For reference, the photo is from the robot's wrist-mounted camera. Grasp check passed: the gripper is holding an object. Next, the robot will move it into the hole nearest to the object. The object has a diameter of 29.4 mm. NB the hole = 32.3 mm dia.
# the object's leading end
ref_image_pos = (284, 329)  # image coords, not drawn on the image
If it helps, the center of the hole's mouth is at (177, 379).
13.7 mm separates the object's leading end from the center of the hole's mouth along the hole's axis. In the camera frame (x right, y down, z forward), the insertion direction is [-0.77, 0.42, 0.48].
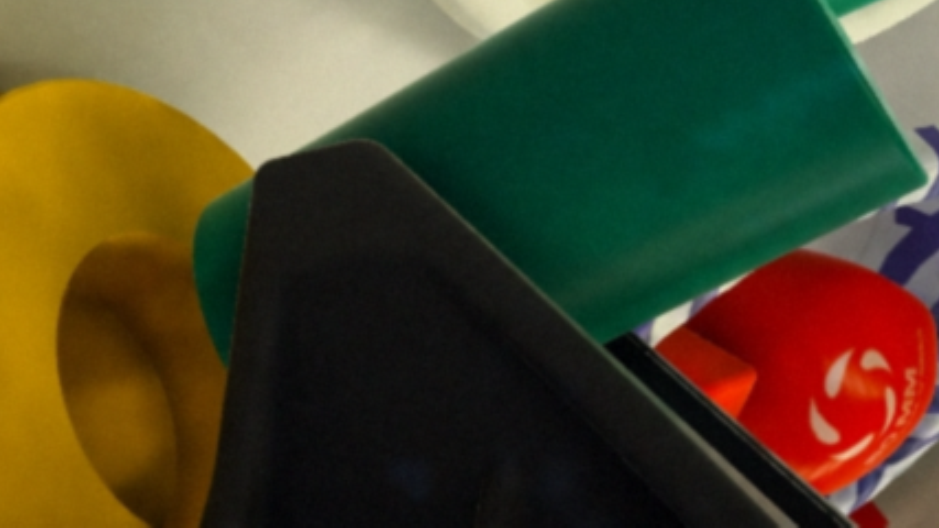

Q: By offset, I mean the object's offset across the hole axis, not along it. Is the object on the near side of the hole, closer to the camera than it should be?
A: No
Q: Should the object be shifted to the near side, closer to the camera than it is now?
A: Yes
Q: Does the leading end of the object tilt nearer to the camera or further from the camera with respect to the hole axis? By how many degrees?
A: Nearer, 10°
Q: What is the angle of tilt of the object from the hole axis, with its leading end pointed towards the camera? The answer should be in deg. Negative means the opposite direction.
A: 10
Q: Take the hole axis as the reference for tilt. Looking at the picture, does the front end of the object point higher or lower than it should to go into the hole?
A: lower
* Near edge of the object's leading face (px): (216, 357)
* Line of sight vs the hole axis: 49°
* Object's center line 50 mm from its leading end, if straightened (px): (740, 129)
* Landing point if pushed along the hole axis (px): (185, 373)
